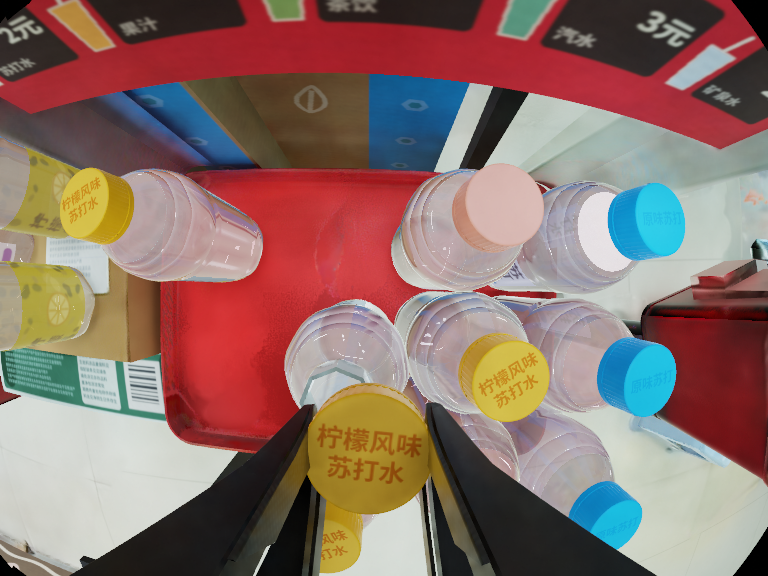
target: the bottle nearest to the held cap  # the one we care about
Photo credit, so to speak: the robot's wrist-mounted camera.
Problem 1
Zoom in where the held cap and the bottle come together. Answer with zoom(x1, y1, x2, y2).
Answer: zoom(220, 300, 440, 520)
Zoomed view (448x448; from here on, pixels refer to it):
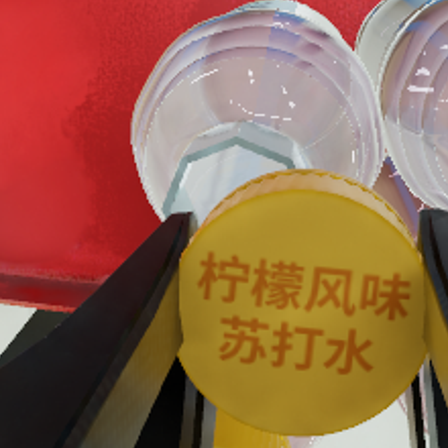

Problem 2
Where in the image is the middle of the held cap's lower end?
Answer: [303, 282]

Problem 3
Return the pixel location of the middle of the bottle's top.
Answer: [237, 211]

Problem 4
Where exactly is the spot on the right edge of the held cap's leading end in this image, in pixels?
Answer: [419, 296]

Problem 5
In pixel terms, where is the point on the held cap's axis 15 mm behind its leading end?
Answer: [301, 311]

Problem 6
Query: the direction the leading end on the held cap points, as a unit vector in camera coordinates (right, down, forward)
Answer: [-0.02, 0.16, 0.99]

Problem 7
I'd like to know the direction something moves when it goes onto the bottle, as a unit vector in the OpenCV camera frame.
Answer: [-0.04, 0.00, 1.00]

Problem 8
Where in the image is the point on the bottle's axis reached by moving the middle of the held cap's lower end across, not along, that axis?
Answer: [221, 271]

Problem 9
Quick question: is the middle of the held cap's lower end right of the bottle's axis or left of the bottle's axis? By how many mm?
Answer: Right, 11.1 mm

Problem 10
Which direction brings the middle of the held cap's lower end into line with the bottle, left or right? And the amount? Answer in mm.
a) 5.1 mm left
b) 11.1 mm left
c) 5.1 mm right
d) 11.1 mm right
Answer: b

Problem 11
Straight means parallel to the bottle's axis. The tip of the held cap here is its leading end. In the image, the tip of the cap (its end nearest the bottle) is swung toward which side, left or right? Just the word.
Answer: right

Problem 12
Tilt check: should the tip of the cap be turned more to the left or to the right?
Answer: left

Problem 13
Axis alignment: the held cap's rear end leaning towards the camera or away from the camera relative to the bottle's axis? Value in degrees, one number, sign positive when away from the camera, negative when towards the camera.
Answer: -9
